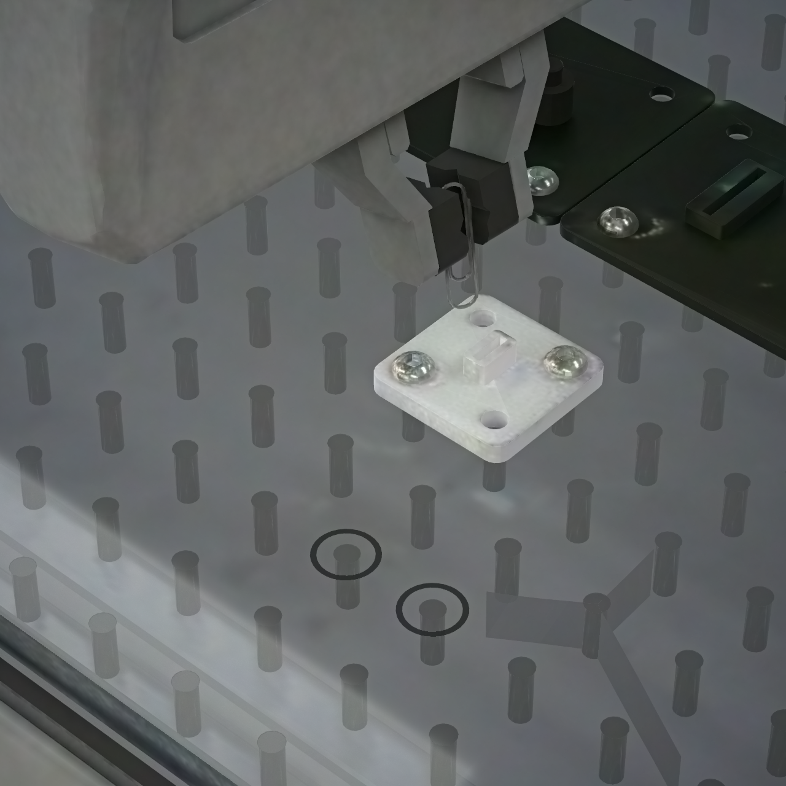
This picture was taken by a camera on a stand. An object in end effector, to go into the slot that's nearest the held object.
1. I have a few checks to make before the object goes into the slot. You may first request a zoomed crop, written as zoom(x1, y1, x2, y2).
zoom(400, 230, 540, 370)
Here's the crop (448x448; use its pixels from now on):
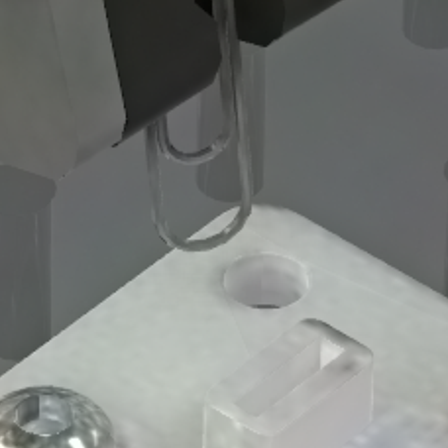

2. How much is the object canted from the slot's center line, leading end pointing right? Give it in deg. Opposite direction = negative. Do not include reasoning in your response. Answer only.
5

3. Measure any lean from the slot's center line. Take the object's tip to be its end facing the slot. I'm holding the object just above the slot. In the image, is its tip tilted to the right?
Yes

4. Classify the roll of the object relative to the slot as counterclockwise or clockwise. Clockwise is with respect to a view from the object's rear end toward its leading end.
Clockwise

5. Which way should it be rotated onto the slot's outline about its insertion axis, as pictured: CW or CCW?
CCW

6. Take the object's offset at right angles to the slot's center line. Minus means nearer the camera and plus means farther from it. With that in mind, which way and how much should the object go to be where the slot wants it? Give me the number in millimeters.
-7 mm

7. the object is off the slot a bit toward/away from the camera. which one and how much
away, 7 mm

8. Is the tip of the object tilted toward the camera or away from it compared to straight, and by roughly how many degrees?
Toward the camera, 5°
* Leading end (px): (207, 249)
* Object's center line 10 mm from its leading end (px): (196, 135)
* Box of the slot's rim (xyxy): [232, 335, 345, 416]
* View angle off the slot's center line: 48 deg
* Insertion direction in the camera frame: [0.00, 0.74, 0.67]
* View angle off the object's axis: 55 deg
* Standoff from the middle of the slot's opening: 6 mm
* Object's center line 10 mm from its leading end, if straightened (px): (209, 143)
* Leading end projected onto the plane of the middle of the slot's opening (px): (205, 311)
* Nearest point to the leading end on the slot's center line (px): (291, 313)
